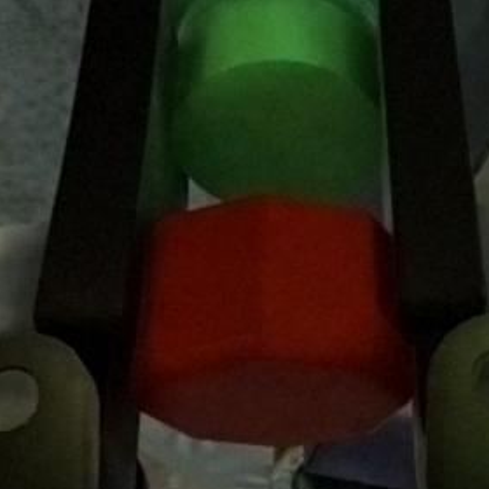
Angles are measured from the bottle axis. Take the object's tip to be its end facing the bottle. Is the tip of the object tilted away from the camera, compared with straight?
No
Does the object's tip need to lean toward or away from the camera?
It needs to lean away from the camera.
